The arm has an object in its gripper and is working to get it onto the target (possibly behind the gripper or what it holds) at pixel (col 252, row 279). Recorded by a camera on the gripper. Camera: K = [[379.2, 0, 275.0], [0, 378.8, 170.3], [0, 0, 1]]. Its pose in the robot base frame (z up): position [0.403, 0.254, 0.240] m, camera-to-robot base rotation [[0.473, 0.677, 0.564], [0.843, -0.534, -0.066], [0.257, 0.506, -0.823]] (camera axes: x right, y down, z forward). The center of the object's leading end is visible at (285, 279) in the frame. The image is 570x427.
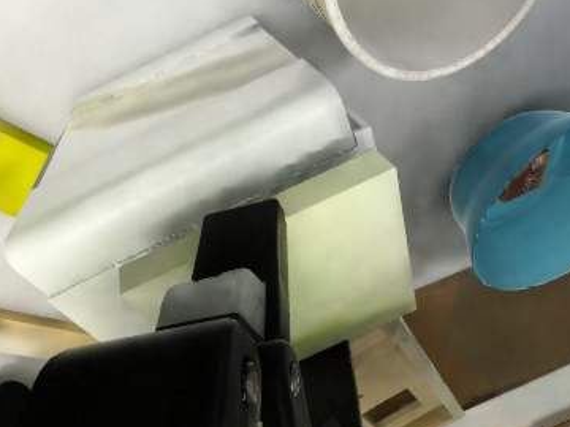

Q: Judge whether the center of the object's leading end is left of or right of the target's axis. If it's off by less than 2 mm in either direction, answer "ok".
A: right
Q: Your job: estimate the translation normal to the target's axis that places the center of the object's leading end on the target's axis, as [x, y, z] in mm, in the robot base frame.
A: [4.9, -13.1, 0.0]
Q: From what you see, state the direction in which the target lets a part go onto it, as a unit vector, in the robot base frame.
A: [0.00, 0.00, -1.00]
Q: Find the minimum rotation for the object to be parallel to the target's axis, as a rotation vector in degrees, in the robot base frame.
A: [-2, -4, 0]
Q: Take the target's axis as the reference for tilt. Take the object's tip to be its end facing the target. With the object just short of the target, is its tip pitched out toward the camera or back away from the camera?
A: Out toward the camera
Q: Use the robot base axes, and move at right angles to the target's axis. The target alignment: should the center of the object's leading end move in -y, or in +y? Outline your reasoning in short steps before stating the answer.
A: Move right ≈ -11.1 mm, along [0.30, 0.95, 0.00]
Move away from the camera ≈ 8.6 mm, along [0.95, -0.30, 0.00]
y: -11.1 × 0.95 + 8.6 × -0.3 = -13.1 mm
Answer: -y
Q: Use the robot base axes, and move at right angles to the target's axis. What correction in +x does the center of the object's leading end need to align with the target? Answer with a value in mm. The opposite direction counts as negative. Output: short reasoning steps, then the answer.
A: Move right ≈ -11.1 mm, along [0.30, 0.95, 0.00]
Move away from the camera ≈ 8.6 mm, along [0.95, -0.30, 0.00]
x: -11.1 × 0.3 + 8.6 × 0.95 = 4.8 mm
Answer: 4.8
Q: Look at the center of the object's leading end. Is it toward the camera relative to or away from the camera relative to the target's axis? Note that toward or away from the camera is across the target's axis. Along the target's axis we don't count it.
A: toward
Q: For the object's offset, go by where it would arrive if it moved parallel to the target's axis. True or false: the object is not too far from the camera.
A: True
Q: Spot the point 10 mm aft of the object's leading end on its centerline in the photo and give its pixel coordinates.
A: (293, 304)
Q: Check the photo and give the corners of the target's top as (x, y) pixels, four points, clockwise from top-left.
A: (35, 293), (372, 126), (410, 269), (163, 392)
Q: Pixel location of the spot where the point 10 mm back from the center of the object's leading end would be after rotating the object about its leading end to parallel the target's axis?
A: (293, 303)
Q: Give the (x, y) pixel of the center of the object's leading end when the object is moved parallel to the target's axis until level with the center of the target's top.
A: (275, 254)
